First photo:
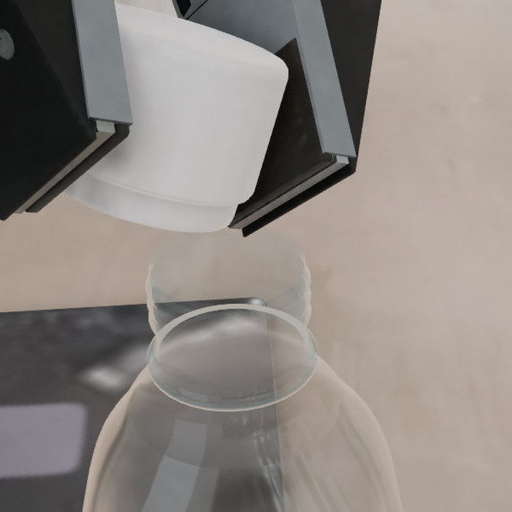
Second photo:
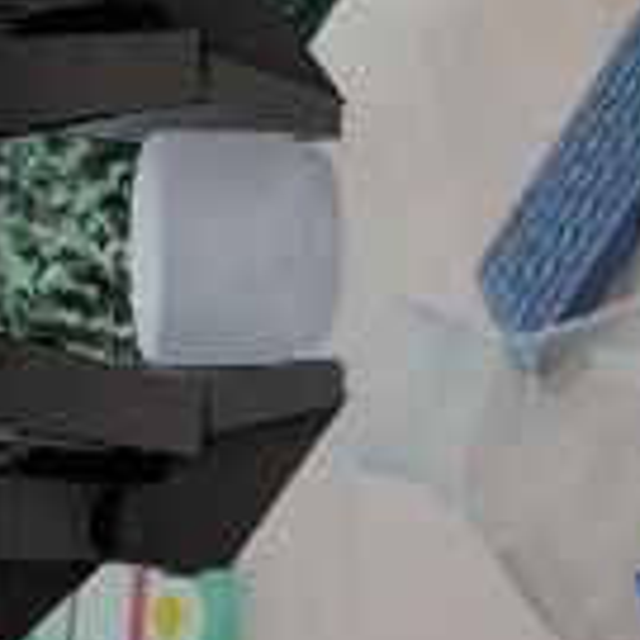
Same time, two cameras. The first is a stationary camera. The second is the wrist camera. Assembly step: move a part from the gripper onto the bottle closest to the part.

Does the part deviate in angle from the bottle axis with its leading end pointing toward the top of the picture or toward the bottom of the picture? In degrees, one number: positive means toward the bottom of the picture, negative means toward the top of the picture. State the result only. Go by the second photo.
-22

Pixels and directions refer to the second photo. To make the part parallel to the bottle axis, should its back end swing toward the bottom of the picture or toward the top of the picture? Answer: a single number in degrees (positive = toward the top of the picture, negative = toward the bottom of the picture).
22
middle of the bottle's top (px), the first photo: [227, 272]
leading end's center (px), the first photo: [138, 192]
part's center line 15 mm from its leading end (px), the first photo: [166, 96]
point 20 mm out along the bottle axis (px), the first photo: [221, 160]
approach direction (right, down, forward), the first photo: [0.07, 0.87, 0.49]
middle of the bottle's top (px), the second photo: [386, 383]
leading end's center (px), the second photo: [312, 247]
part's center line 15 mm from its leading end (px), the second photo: [210, 247]
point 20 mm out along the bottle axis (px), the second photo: [265, 335]
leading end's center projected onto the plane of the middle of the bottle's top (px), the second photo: [420, 295]
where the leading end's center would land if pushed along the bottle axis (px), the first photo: [149, 296]

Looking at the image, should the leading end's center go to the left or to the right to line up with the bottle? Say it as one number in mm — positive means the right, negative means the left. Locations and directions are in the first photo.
12.8

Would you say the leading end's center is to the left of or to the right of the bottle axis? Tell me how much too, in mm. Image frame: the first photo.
12.8 mm left
